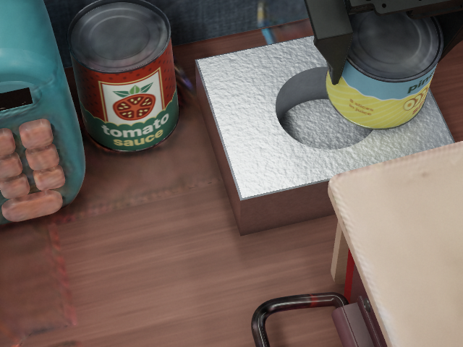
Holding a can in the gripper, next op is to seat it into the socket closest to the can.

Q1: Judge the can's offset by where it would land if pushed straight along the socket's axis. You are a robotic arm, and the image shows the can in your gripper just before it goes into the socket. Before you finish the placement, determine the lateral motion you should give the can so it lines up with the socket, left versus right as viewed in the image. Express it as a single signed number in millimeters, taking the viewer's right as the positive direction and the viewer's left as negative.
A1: -28.5 mm
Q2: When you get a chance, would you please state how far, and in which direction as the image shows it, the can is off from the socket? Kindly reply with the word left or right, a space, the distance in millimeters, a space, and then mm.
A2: right 28.5 mm
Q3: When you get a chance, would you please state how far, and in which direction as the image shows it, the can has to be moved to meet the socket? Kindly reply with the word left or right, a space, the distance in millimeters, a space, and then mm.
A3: left 28.5 mm
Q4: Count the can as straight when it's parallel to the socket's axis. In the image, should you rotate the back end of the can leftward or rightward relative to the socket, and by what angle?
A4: Leftward, 3.2°
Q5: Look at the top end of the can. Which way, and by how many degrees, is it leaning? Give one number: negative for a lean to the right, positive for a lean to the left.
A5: -3.2°
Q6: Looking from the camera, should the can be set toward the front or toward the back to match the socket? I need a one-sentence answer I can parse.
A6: It should be set toward the front.
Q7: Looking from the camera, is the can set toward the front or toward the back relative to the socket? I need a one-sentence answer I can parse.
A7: It is set toward the back.
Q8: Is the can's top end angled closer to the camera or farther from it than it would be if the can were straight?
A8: It's angled closer to the camera.
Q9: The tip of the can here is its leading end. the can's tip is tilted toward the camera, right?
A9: no
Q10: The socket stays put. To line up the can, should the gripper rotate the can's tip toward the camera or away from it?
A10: Rotate the tip 6.4° toward the camera.
